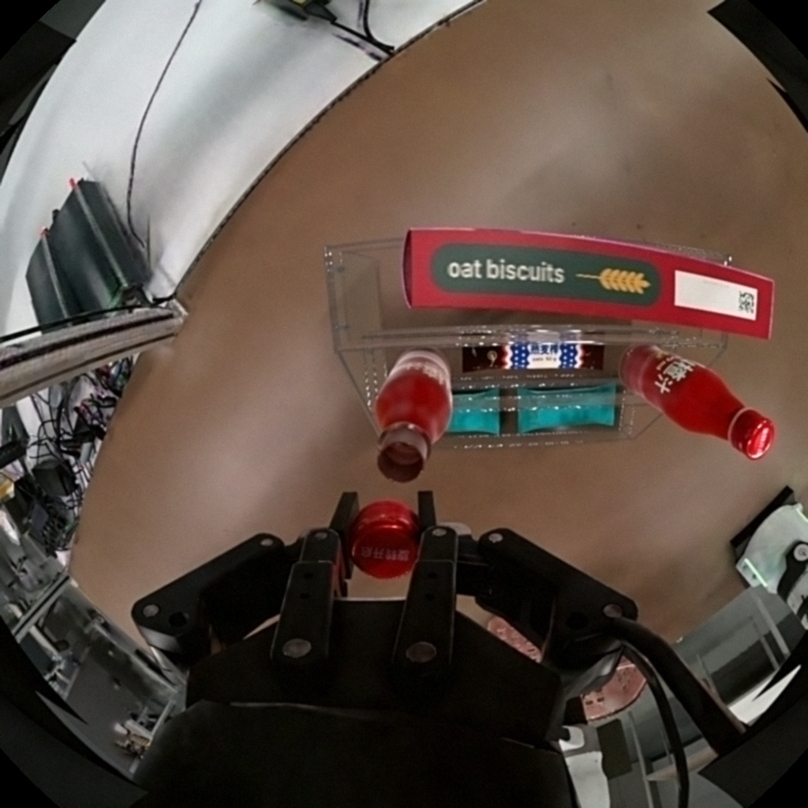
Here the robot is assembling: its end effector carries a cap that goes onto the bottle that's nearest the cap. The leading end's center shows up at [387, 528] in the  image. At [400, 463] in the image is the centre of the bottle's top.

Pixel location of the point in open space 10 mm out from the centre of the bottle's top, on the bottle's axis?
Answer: [398, 473]
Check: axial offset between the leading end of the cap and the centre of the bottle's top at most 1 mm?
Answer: No
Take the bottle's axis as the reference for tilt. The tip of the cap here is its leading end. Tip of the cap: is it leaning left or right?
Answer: Left.
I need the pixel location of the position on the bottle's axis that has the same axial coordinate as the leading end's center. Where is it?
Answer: [389, 506]
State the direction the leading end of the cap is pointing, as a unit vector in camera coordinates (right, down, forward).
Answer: [0.00, -0.17, 0.99]
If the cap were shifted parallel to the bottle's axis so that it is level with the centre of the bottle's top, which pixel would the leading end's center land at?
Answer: [398, 483]
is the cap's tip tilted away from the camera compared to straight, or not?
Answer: yes
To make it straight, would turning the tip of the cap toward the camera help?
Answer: Yes
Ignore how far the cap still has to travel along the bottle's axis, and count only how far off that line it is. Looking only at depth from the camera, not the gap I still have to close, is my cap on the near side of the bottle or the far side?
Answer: It's on the far side.
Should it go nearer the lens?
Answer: Yes
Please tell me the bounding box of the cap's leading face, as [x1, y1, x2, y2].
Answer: [353, 499, 420, 556]
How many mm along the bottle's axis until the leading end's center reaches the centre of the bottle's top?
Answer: 37 mm
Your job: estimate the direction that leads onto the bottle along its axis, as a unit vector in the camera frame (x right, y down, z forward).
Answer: [0.11, -0.33, 0.94]
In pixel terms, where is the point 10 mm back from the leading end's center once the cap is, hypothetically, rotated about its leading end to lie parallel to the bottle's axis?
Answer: [383, 544]
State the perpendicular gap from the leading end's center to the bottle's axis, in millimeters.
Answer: 12
